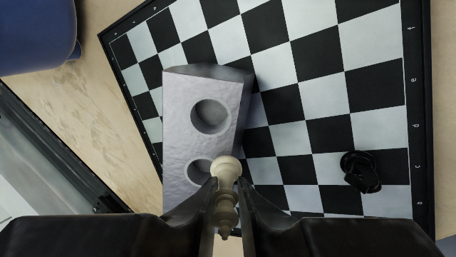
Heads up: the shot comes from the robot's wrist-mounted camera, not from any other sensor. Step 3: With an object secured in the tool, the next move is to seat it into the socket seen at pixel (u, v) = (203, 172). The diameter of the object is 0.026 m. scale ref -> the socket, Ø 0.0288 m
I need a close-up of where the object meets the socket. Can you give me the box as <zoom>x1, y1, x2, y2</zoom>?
<zoom>130, 97, 290, 257</zoom>
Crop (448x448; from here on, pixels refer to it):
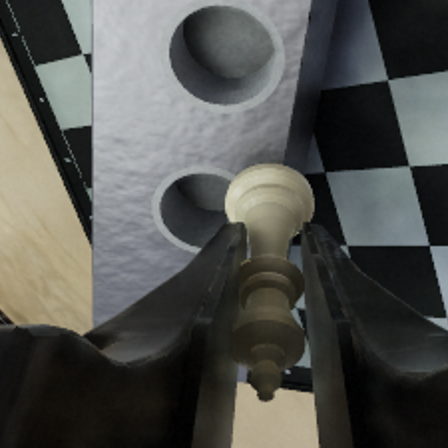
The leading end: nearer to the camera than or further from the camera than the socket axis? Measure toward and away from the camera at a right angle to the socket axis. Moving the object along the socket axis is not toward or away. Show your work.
Leading end at [269, 199], socket at [205, 212]
Gap along the axis ≈ 3.9 mm
Pushed straight in, it lands at [270, 191]
Its miss has a component of 30.8 px nearer to the camera
Scale that way ≈ 2.67 px/mm
Offset = 30.8 / 2.67 = 11.5 mm
=> Nearer
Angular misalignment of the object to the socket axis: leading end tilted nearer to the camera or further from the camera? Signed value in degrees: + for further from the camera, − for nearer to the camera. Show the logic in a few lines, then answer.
If it were straight, the object would be seen about 37° from end-on
It's seen about 38° from end-on
Its rear end leans 38 - 37 = 1° further from the camera, so its leading end points nearer to the camera
=> -1
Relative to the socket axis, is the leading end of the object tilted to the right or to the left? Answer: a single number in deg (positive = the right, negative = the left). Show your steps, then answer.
Leading end at [269, 199]
50 mm back along its center line: [266, 346]
If it were straight, that would be at [259, 343]
The difference has a component of 8.0 px to the right
At about 4.72 px/mm, that's 8.0 / 4.72 = 1.7 mm
Its rear end leans asin(1.7 / 50) = 2° that way, so its leading end points to the left
=> -2
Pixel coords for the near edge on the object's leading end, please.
[277, 162]
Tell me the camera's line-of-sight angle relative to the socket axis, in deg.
39°
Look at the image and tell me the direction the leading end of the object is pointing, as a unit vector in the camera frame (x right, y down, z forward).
[0.01, -0.44, 0.90]
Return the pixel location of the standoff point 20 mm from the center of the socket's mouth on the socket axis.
[194, 257]
